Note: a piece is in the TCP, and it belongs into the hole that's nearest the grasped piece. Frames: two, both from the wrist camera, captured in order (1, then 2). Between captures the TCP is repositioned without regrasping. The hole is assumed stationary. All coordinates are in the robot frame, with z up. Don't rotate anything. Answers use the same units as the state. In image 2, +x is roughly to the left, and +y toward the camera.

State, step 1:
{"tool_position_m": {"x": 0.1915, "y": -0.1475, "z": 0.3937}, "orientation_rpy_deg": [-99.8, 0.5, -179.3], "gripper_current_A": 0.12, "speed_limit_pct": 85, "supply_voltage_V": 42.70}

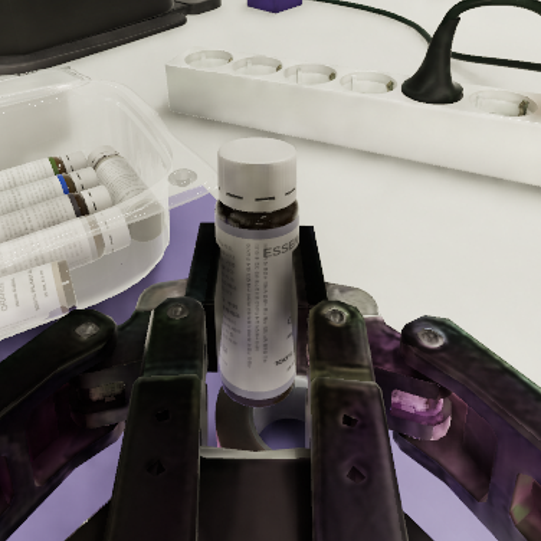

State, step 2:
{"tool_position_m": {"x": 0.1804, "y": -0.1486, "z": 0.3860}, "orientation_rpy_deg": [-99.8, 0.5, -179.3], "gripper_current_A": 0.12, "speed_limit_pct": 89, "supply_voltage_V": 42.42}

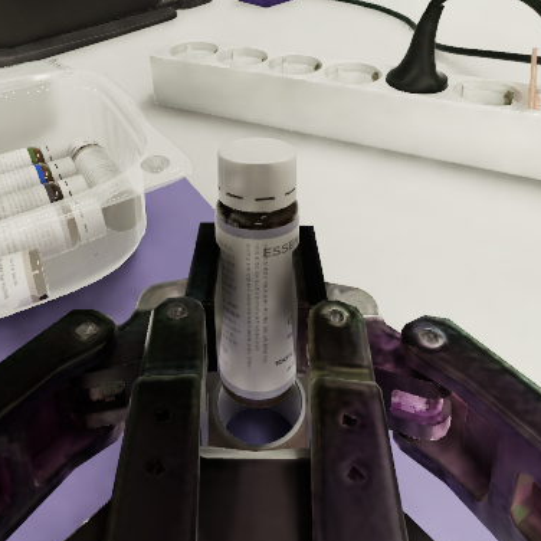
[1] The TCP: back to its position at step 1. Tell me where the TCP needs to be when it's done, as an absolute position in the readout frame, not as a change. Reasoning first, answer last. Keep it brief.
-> Now at {"x": 0.1804, "y": -0.1486, "z": 0.3860}
Move by {"x": 0.0111, "y": 0.0011, "z": 0.0077}
x: 0.1804 + 0.0111 = 0.1915
y: -0.1486 + 0.0011 = -0.1475
z: 0.3860 + 0.0077 = 0.3937
Answer: {"x": 0.1915, "y": -0.1475, "z": 0.3937}
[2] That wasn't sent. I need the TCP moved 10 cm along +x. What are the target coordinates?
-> {"x": 0.2804, "y": -0.1486, "z": 0.3860}
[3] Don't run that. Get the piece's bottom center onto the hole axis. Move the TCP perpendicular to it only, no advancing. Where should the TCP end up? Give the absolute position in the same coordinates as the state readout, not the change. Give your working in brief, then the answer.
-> Now at {"x": 0.1804, "y": -0.1486, "z": 0.3860}
Move by {"x": -0.0006, "y": 0.0017, "z": 0.0000}
x: 0.1804 - 0.0006 = 0.1798
y: -0.1486 + 0.0017 = -0.1469
z: 0.3860 + 0.0000 = 0.3860
Answer: {"x": 0.1798, "y": -0.1469, "z": 0.3860}
